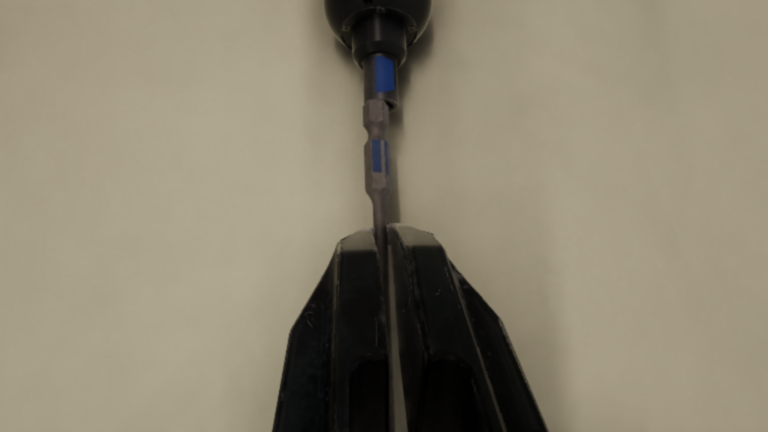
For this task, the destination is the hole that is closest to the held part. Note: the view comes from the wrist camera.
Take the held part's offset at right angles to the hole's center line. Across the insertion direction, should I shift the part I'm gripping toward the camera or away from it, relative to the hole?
I should shift it away from the camera.
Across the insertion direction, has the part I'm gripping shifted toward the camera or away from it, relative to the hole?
It has shifted toward the camera.
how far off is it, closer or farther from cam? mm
closer, 8 mm
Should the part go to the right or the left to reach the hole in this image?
The right
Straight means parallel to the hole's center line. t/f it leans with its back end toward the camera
true
